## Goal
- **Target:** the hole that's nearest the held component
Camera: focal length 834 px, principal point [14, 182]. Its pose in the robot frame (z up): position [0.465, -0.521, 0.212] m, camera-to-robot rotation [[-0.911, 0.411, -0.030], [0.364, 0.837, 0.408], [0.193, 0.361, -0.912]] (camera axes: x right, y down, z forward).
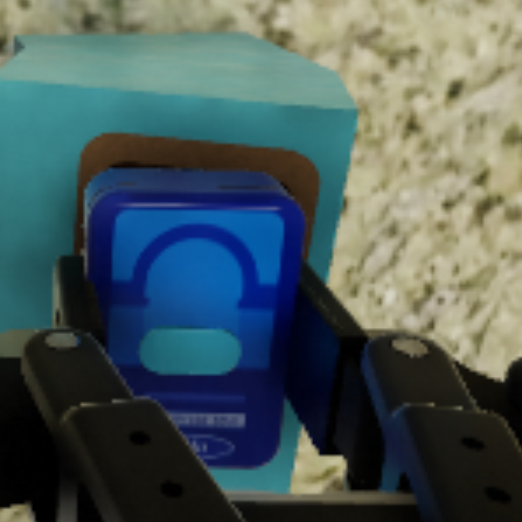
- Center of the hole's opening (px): [182, 294]
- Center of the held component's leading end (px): [174, 298]
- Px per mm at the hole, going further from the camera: 4.2
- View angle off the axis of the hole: 27°
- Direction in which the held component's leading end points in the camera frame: [0.04, -0.29, 0.96]
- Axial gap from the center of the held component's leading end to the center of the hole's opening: 7.2 mm
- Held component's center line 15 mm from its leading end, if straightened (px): [170, 335]
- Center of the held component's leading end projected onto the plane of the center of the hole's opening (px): [176, 282]

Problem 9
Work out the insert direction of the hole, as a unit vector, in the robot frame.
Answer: [-0.37, 0.18, -0.91]

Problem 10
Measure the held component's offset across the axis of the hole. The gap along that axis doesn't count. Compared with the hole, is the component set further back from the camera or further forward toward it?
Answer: Further forward

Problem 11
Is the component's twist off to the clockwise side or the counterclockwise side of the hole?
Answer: counterclockwise

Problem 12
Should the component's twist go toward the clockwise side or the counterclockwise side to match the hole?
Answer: clockwise

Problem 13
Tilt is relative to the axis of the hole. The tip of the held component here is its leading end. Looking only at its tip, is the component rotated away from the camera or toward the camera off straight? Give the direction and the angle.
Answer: Away from the camera, 3°

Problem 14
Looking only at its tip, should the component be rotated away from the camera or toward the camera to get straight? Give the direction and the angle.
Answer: Toward the camera, 3°

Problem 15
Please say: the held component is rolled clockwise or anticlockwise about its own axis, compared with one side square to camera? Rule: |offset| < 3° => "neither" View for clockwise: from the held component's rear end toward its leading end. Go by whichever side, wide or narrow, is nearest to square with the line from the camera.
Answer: Clockwise

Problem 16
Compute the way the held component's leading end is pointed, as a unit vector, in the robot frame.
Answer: [-0.18, 0.16, -0.97]

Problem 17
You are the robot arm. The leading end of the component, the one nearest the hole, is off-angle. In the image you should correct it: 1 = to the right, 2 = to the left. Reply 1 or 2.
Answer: 1

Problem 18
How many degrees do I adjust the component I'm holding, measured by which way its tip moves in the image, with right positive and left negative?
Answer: 11°
